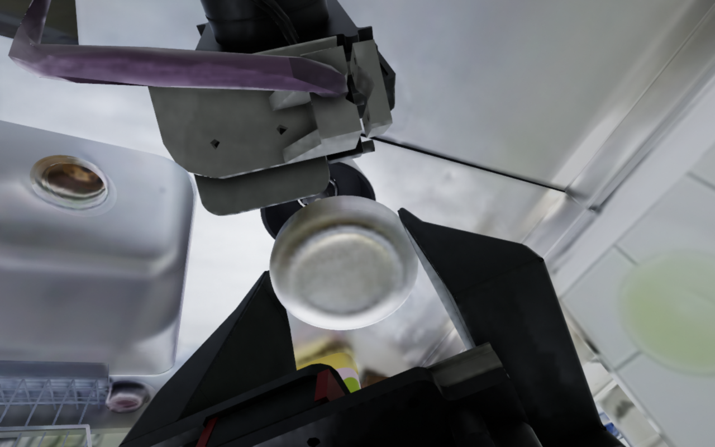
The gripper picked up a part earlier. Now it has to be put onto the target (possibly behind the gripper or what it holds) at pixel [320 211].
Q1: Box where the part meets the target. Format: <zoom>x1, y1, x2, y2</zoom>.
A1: <zoom>120, 60, 400, 340</zoom>
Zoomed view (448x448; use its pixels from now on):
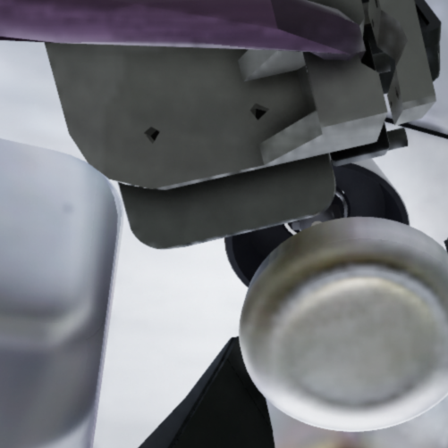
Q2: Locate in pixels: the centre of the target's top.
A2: (320, 242)
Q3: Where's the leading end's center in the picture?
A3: (358, 320)
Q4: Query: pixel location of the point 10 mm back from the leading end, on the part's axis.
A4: (360, 341)
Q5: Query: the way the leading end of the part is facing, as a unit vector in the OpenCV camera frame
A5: [-0.09, -0.47, 0.88]
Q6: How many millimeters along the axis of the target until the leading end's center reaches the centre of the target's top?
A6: 37.7 mm
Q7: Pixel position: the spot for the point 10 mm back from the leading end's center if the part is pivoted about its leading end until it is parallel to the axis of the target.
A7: (364, 345)
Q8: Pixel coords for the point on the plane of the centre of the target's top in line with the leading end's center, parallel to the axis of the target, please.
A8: (340, 244)
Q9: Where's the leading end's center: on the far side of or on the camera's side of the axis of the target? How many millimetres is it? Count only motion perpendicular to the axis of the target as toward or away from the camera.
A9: far side, 2.5 mm
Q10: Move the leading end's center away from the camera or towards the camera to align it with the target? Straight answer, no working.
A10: towards
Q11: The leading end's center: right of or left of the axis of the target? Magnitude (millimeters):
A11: right, 6.6 mm
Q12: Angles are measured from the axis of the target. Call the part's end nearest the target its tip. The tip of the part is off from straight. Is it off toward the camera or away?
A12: away
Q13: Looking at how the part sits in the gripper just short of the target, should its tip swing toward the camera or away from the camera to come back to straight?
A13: Its tip should swing 11° toward the camera.
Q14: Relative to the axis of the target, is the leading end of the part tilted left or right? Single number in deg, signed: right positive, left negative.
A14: 4
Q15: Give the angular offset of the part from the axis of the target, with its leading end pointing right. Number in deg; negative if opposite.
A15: 4
